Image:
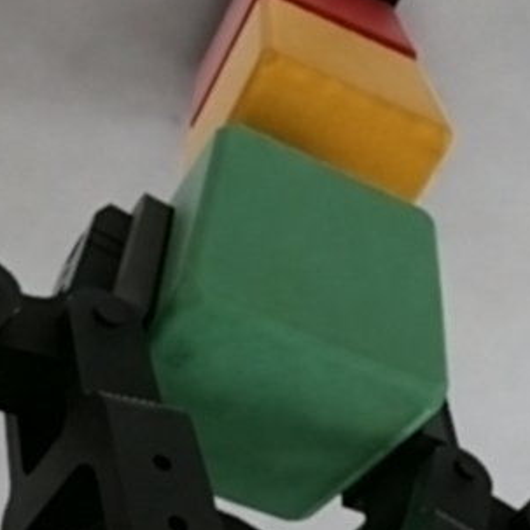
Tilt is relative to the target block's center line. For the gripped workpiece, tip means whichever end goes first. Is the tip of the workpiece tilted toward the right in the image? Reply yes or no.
yes
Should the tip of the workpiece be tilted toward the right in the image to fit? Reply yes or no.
no
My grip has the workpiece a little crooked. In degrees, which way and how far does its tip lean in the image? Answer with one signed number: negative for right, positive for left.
-7°
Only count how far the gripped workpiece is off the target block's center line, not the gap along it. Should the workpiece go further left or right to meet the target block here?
right
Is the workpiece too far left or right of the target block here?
left
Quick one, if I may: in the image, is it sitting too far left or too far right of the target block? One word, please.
left
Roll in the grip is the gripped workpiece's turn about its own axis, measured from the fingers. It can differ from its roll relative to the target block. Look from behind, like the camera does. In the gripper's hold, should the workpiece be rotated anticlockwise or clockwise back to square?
It should be rotated clockwise by 2 degrees.
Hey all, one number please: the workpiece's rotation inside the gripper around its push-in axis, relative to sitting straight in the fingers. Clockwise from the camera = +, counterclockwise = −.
-2°
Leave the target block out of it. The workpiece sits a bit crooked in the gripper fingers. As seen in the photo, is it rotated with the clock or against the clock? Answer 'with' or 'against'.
against
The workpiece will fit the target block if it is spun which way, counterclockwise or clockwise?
counterclockwise
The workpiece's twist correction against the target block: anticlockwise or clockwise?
The twist correction is anticlockwise.
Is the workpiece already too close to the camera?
No
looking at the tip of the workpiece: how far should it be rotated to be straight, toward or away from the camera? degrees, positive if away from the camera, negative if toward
+10°
